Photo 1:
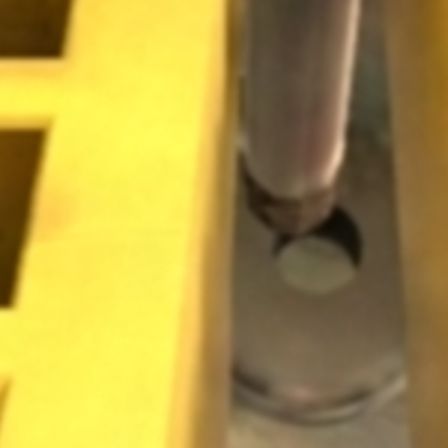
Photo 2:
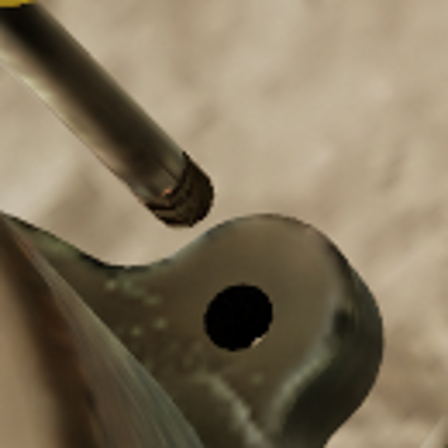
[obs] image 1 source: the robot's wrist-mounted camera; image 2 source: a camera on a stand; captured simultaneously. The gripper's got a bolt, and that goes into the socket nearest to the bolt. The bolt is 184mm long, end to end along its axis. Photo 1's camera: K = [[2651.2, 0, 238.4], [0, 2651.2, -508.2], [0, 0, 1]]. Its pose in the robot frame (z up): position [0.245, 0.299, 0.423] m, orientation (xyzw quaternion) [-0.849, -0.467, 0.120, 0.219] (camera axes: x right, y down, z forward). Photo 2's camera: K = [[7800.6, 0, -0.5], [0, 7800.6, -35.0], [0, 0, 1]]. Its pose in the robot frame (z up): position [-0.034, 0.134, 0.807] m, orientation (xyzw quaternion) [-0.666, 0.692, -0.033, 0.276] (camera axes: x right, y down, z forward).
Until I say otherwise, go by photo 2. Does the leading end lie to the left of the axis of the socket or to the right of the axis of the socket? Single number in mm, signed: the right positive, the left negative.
3.0
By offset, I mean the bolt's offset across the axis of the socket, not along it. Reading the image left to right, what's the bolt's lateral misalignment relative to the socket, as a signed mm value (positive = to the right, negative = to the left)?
+3.0 mm
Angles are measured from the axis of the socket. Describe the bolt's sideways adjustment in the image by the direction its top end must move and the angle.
Right, 2°
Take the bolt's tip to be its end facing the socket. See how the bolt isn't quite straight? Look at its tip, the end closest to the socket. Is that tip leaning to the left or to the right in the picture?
Right
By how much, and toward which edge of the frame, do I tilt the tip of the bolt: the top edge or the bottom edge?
2° toward the bottom edge
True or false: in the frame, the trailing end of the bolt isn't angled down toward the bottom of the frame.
False
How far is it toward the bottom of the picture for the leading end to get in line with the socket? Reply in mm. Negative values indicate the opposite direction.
0.4
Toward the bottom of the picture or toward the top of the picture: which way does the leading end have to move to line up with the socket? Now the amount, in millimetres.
0.4 mm down
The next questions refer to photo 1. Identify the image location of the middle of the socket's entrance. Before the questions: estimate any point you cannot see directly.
(317, 246)
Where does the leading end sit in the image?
(289, 191)
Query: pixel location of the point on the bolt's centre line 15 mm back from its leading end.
(295, 106)
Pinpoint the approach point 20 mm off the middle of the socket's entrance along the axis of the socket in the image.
(326, 167)
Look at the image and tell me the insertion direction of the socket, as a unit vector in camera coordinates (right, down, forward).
[0.00, 0.48, 0.88]
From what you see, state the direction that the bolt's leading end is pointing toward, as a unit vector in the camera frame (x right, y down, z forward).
[0.00, 0.52, 0.85]
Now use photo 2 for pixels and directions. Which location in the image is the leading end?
(185, 200)
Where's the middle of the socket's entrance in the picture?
(238, 317)
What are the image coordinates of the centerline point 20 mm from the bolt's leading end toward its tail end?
(96, 109)
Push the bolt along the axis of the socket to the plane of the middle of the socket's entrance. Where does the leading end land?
(273, 307)
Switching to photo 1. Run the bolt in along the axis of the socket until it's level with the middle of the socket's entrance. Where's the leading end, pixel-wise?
(283, 279)
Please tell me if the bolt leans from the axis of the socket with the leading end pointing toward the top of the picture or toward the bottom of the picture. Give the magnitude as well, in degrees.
3° down
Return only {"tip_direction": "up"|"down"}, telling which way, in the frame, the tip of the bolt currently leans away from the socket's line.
{"tip_direction": "down"}
